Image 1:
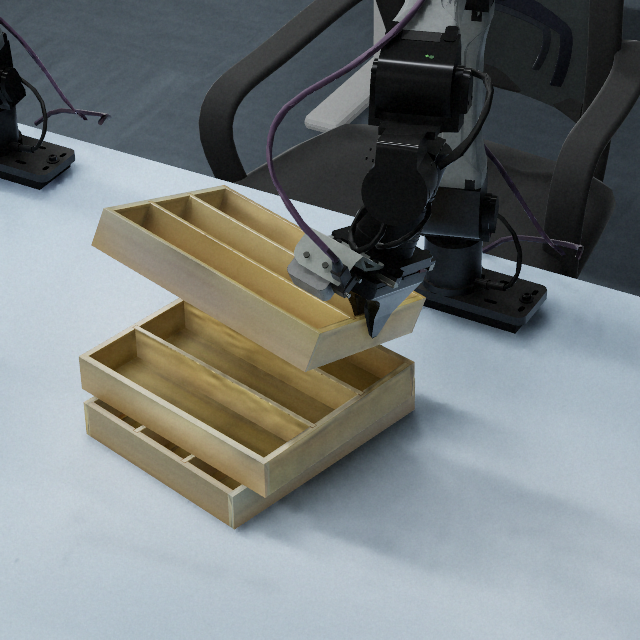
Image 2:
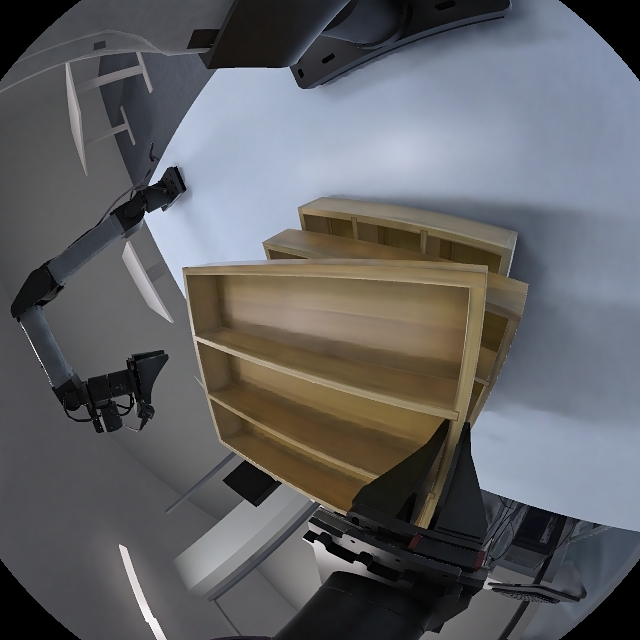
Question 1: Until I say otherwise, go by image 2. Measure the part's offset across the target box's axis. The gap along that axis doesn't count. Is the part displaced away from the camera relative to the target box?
No
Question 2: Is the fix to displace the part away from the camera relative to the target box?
Yes
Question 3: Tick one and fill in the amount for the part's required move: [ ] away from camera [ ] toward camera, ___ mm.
Away from camera, 16 mm
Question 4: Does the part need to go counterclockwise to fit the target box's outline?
No
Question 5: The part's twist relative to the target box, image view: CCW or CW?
CCW
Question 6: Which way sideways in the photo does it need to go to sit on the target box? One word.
right
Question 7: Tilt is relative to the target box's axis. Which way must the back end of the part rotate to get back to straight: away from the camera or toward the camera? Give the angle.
Away from the camera, 23°
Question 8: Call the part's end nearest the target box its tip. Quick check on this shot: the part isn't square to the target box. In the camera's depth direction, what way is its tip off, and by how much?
Away from the camera, 23°
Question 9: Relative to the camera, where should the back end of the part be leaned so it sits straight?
Away from the camera
